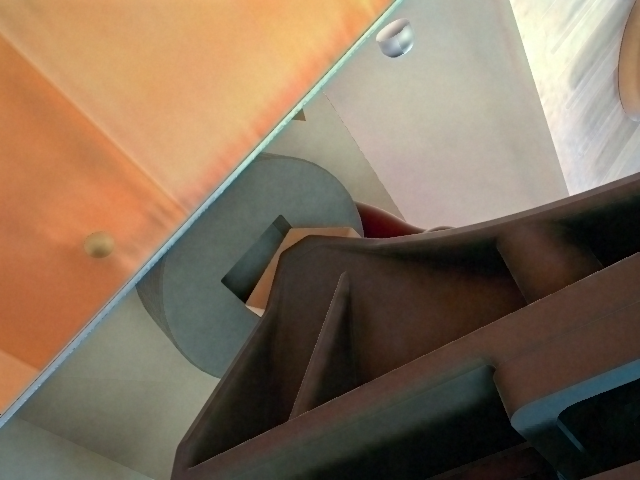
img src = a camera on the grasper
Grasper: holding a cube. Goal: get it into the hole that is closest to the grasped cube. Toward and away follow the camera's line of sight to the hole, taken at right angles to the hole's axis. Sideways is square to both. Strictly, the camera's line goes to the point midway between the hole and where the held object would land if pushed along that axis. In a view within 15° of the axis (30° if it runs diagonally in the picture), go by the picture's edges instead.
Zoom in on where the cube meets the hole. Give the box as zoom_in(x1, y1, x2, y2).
zoom_in(150, 150, 360, 360)
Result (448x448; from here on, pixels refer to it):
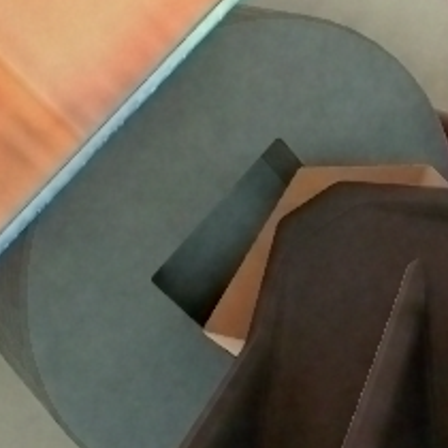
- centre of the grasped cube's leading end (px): (317, 298)
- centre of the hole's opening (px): (272, 264)
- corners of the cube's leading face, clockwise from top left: (298, 165), (416, 271), (334, 427), (199, 331)
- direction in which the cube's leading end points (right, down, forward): [-0.63, -0.01, 0.78]
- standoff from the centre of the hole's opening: 11.3 mm
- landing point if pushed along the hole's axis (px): (279, 277)
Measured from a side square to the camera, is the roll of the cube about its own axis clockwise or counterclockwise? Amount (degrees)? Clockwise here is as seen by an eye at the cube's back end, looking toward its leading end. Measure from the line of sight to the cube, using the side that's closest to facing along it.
clockwise, 25°
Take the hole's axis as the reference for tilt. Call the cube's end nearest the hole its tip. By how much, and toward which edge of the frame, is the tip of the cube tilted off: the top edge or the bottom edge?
12° toward the bottom edge
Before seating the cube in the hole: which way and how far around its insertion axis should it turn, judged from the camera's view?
clockwise 5°
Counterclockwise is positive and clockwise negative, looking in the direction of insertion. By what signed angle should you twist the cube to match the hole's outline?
-5°
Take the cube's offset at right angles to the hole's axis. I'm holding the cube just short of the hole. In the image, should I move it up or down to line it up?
up
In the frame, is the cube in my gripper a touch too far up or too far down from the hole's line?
down
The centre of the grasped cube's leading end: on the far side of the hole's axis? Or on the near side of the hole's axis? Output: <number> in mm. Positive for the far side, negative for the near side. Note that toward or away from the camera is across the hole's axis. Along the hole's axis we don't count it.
2.6
